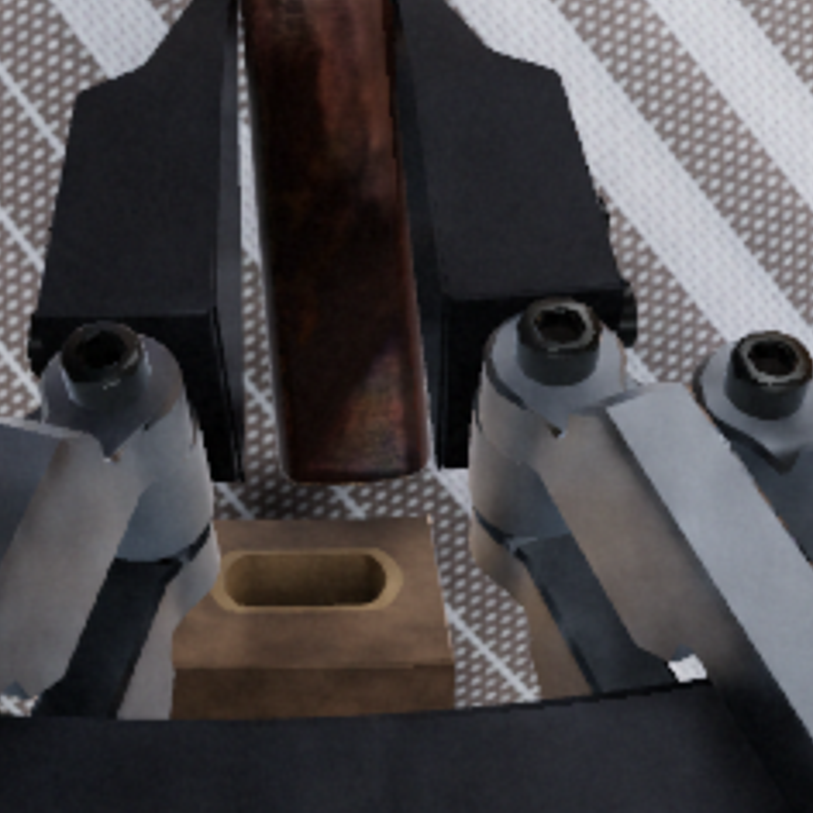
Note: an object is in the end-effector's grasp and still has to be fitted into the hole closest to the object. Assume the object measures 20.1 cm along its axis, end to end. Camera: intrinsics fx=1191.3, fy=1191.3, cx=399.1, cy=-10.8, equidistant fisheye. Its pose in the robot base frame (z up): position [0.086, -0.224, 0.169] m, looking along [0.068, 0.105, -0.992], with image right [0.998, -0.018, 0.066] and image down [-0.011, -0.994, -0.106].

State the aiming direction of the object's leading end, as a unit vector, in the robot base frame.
[0.06, -0.98, -0.17]
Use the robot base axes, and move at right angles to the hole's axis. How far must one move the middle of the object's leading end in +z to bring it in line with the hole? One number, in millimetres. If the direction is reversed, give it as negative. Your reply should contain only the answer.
8.2
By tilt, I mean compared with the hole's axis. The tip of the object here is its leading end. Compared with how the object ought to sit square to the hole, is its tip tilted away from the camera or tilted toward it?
Toward it
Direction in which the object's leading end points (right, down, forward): [0.06, 1.00, 0.07]
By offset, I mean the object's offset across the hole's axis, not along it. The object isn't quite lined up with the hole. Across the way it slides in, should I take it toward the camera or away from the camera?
toward
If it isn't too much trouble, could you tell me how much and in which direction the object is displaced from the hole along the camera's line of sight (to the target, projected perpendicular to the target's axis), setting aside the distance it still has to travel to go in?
8.4 mm away from the camera
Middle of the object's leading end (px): (356, 475)
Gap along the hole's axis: 9.3 mm
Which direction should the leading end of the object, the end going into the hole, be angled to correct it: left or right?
left
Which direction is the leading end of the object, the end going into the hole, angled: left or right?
right
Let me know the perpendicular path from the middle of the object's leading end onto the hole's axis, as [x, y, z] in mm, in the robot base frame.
[-6.4, -2.0, 8.2]
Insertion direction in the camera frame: [0.00, 0.99, 0.14]
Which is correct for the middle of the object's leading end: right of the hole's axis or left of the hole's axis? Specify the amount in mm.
6.4 mm right
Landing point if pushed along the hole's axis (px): (357, 538)
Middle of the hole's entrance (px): (305, 579)
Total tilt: 5°
